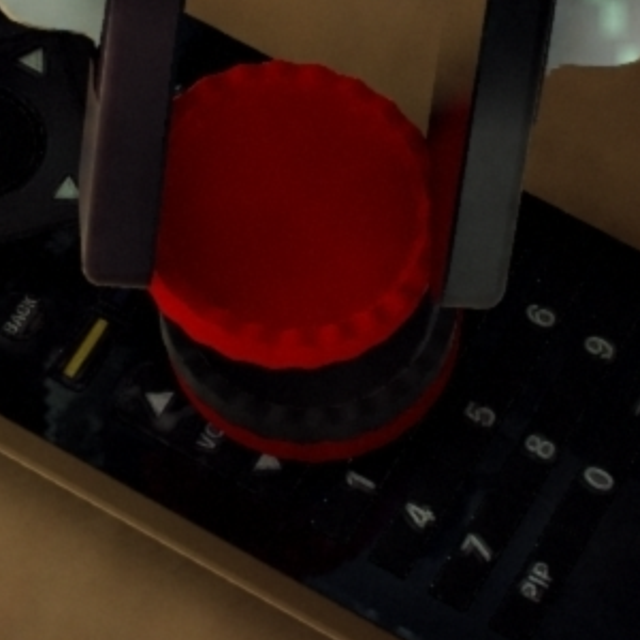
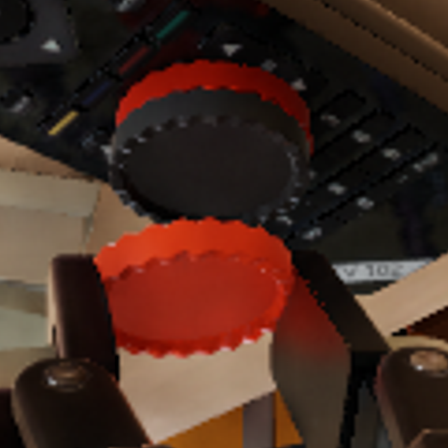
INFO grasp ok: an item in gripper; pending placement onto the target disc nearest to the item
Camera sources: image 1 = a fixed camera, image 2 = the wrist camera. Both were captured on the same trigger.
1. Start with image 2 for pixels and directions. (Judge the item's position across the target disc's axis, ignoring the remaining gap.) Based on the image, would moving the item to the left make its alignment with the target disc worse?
Yes
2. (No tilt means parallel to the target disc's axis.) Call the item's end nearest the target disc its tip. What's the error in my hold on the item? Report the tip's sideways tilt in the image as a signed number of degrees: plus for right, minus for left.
-7°
